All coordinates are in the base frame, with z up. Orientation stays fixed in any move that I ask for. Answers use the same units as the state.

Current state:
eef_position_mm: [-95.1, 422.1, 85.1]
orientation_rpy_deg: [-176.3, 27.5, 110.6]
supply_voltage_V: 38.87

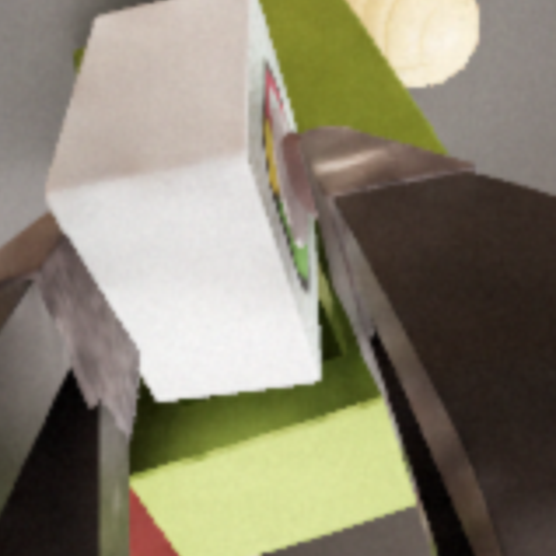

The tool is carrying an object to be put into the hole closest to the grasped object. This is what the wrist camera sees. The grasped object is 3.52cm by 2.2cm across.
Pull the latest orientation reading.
[-176.3, 27.5, 110.6]
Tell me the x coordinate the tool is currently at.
-95.1 mm
